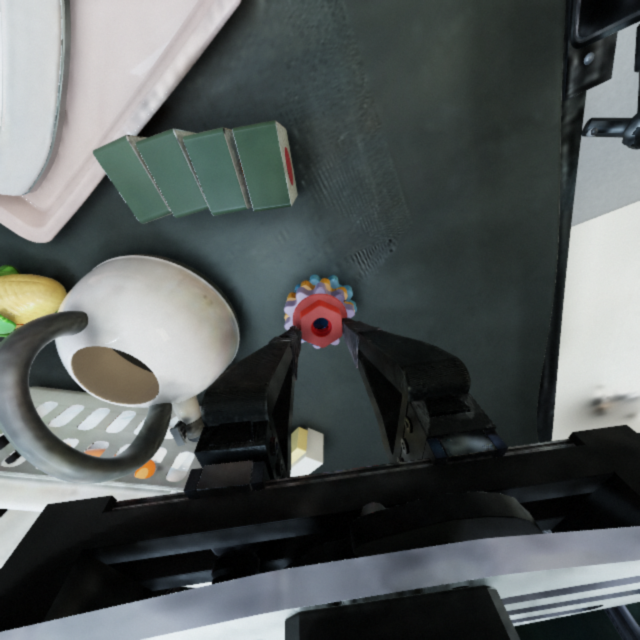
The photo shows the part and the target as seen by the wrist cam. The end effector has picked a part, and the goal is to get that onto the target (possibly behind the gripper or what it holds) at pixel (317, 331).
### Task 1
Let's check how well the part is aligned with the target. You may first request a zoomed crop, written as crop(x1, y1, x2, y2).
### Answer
crop(260, 250, 370, 360)
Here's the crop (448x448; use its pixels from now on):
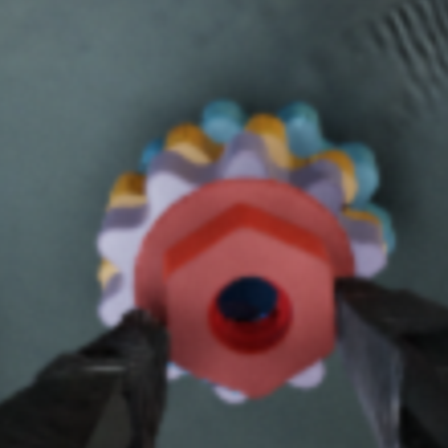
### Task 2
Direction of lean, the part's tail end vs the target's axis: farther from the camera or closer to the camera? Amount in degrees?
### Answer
closer, 11 deg
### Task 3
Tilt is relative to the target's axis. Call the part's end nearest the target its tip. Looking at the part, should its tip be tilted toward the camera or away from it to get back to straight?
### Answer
toward
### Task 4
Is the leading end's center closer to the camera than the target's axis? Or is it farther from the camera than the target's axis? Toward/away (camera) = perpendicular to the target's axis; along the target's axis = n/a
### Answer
closer
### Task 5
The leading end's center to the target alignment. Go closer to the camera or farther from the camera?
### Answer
farther
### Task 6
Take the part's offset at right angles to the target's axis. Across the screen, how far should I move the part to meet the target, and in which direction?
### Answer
1.2 mm to the left
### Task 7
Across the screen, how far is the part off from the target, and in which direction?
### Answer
1.2 mm to the right
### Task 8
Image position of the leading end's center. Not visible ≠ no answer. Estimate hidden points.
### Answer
(244, 282)
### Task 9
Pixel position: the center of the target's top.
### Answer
(234, 332)
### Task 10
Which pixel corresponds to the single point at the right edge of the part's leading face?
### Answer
(354, 283)
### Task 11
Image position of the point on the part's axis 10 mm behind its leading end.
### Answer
(249, 307)
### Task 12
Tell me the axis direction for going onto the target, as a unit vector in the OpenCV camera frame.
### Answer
[0.02, -0.54, 0.84]
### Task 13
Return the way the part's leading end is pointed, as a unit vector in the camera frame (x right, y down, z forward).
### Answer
[-0.07, -0.38, 0.92]
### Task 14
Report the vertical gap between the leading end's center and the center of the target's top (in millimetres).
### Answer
5.7 mm
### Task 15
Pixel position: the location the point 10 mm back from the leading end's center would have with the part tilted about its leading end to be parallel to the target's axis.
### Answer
(243, 319)
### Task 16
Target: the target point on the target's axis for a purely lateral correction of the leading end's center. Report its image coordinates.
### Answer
(233, 352)
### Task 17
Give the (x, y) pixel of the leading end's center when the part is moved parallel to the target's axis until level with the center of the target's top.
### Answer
(245, 263)
